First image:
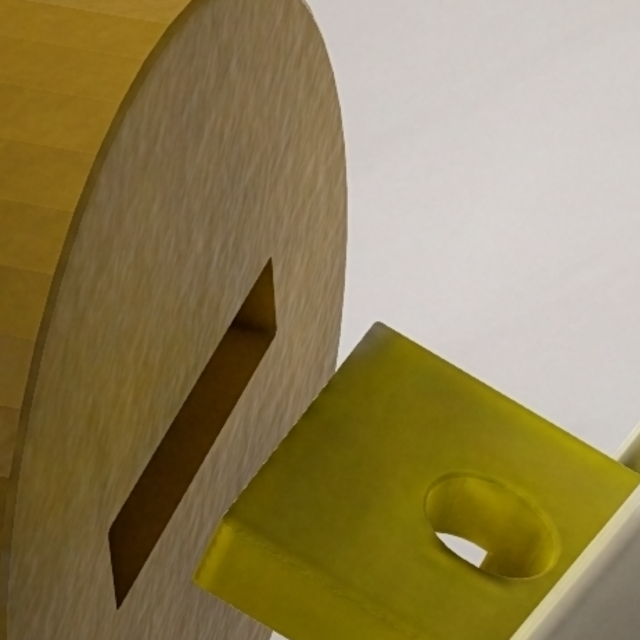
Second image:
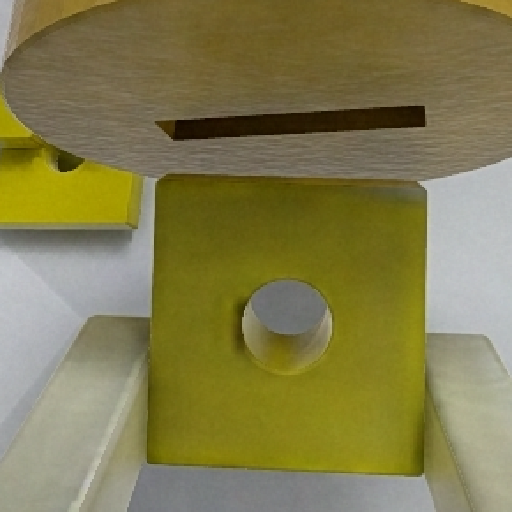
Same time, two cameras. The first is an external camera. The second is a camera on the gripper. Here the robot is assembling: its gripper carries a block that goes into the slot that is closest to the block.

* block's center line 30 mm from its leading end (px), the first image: (509, 574)
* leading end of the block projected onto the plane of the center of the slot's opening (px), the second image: (291, 124)
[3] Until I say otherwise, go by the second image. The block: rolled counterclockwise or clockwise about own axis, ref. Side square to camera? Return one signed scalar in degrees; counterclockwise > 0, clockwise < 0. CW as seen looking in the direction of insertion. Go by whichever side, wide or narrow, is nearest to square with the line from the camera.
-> 1
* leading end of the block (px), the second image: (291, 180)
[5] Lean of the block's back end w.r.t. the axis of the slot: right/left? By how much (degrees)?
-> left, 1°
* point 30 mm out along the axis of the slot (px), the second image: (289, 284)
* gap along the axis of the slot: 11.1 mm
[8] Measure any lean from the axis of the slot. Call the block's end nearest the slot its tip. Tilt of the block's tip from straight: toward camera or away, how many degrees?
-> Toward, 22°
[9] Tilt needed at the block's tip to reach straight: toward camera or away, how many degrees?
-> Away, 22°
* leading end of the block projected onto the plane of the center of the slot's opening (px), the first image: (198, 426)
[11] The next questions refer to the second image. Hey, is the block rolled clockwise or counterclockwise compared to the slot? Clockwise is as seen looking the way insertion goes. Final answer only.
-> clockwise
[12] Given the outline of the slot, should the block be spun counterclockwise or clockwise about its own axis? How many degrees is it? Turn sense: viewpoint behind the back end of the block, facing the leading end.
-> counterclockwise, 10°
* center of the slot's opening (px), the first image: (197, 426)
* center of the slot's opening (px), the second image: (290, 124)
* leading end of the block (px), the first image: (287, 443)
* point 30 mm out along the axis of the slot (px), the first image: (441, 473)
